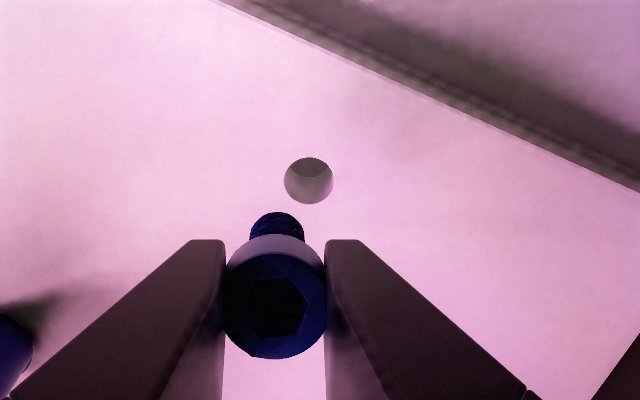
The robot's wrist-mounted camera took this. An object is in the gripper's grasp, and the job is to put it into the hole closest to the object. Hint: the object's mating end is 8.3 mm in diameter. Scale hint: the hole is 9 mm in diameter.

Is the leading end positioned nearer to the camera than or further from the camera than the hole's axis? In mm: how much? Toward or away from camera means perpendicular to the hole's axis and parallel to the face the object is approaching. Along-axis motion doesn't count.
0 mm

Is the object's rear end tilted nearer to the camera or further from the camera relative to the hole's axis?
Nearer

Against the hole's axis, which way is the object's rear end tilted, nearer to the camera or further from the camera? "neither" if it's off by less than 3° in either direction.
Nearer
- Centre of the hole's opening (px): [309, 181]
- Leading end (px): [277, 237]
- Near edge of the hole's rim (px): [310, 157]
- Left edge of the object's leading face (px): [249, 236]
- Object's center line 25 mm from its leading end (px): [273, 295]
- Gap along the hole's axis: 23 mm
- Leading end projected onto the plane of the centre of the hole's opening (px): [281, 182]
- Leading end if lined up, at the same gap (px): [310, 235]
